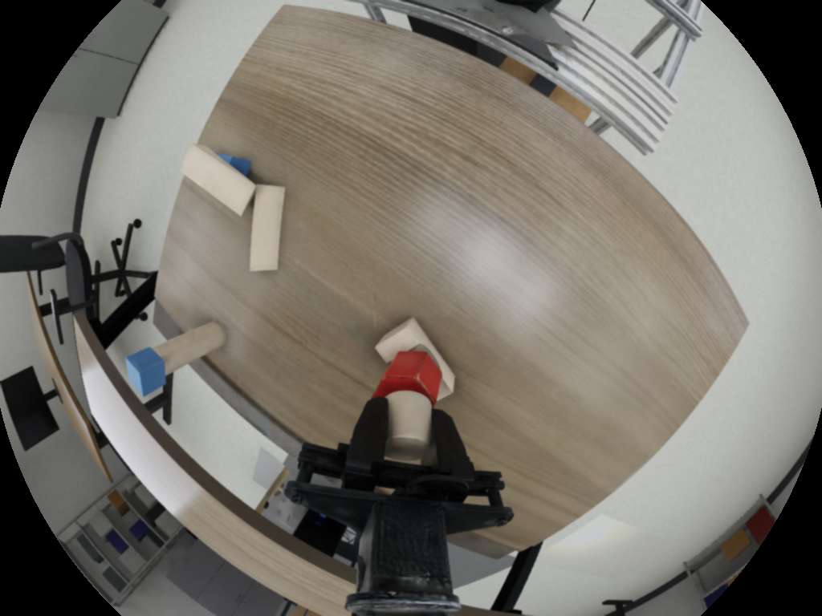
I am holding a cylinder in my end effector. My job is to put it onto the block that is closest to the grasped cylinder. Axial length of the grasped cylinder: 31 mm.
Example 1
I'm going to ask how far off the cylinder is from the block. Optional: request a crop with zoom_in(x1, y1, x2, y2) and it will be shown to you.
zoom_in(350, 320, 490, 460)
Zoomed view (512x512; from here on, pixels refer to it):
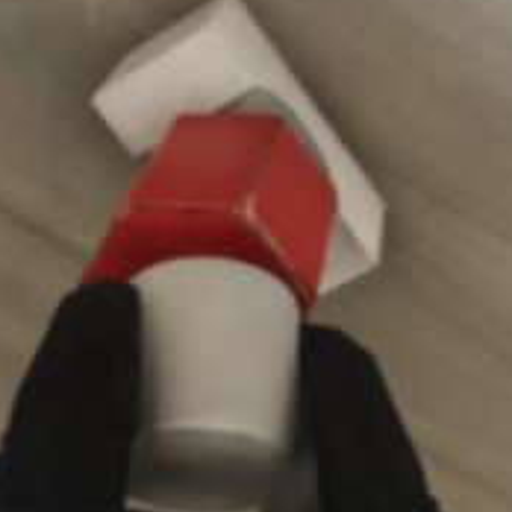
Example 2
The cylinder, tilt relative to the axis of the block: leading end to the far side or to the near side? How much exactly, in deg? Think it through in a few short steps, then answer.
Leading end at (208, 309)
30 mm back along its center line: (198, 470)
If it were straight, that would be at (165, 423)
The difference has a component of 42.7 px to the far side
At about 5.01 px/mm, that's 42.7 / 5.01 = 8.5 mm
Its tail end leans asin(8.5 / 30) = 16° that way, so its leading end points to the near side
Answer: 16° to the near side
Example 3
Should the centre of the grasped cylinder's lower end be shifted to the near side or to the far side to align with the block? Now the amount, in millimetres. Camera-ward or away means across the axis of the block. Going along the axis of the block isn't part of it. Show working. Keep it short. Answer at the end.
Leading end at (208, 309), block at (191, 301)
Gap along the axis ≈ 6.9 mm
Pushed straight on, it lands at (217, 287)
Its miss has a component of 21.9 px to the near side
Scale that way ≈ 4.78 px/mm
Offset = 21.9 / 4.78 = 4.6 mm
Answer: 4.6 mm to the far side
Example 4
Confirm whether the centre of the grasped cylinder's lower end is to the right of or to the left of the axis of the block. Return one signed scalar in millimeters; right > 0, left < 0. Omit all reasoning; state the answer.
3.3
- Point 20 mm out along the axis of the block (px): (163, 369)
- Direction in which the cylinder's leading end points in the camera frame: [0.04, -0.57, 0.82]
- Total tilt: 21°
